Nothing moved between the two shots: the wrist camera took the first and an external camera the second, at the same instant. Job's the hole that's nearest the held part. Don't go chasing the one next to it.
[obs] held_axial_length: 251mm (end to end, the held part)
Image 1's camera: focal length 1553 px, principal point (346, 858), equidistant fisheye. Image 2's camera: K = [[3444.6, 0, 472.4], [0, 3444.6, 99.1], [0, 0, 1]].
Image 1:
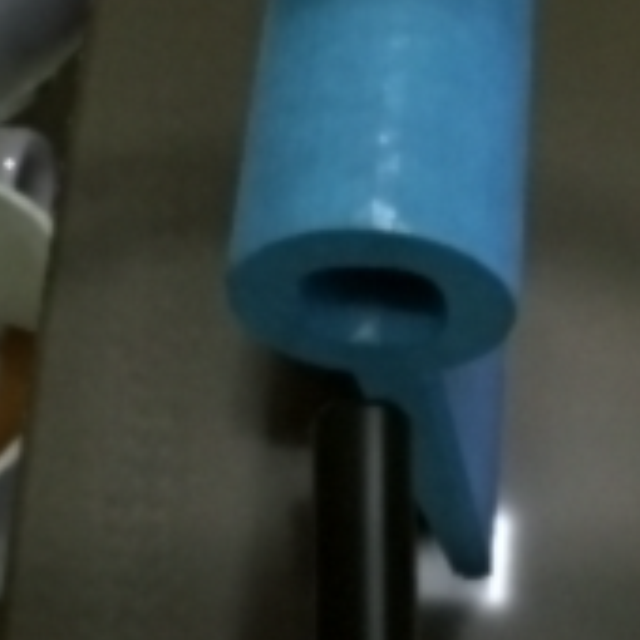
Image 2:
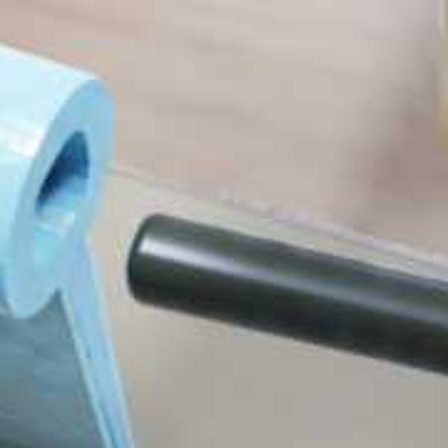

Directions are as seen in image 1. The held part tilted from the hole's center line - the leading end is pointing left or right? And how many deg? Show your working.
Leading end at (362, 413)
10 mm back along its center line: (364, 529)
If it were straight, that would be at (351, 529)
The difference has a component of 13.3 px right
At about 13.12 px/mm, that's 13.3 / 13.12 = 1.0 mm
Its tail end leans asin(1.0 / 10) = 6° that way, so its leading end points left
Answer: 6 deg left

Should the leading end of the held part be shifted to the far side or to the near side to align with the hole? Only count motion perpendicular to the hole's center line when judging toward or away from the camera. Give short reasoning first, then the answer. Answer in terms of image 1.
Image 1: leading end at (362, 413), hole at (371, 307)
Image 2: leading end at (134, 254), hole at (60, 198)
Let g be the gap along the axis, d the offset away from image 1's camera, and s the offset to the right in image 1
s ≈ 0.1 mm
In image 1 it looks 8.4 mm out along the axis: 0.86 g + 0.51 d = 8.4
In image 2 it looks 2.7 mm across the axis (down is positive): 0.63 d - 0.78 s = 2.7
Solving: g = 7.2 mm, d = 4.4 mm
Answer: near side
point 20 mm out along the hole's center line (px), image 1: (348, 541)
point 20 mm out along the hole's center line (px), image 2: (265, 266)
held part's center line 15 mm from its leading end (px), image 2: (293, 292)
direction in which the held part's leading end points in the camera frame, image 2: [-0.97, -0.22, 0.14]
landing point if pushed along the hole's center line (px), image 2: (62, 231)
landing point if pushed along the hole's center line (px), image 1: (370, 335)

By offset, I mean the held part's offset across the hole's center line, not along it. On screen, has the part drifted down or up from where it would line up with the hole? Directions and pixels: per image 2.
Down
